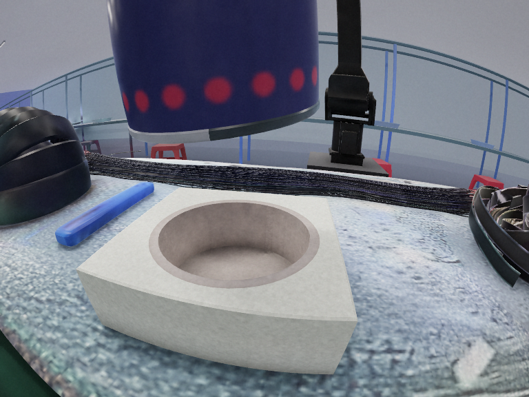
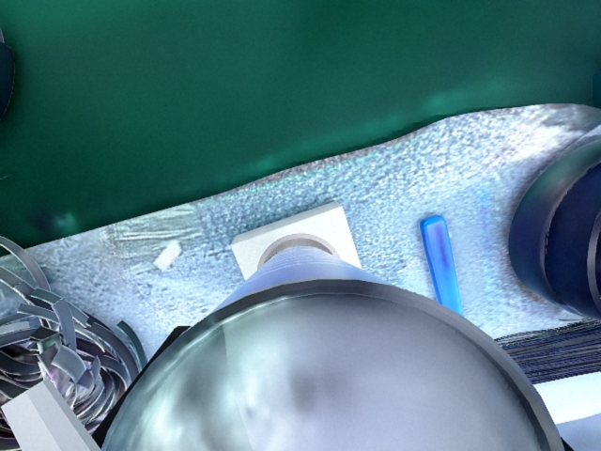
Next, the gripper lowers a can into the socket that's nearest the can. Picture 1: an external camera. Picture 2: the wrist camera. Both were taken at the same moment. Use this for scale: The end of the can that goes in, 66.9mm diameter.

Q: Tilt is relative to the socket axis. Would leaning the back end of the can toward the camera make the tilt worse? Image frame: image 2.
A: Yes
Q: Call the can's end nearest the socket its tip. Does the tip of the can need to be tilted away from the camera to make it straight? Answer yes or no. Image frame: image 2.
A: no
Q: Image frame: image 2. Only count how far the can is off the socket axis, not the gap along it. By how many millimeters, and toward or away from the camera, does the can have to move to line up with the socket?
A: 8.3 mm away from the camera.
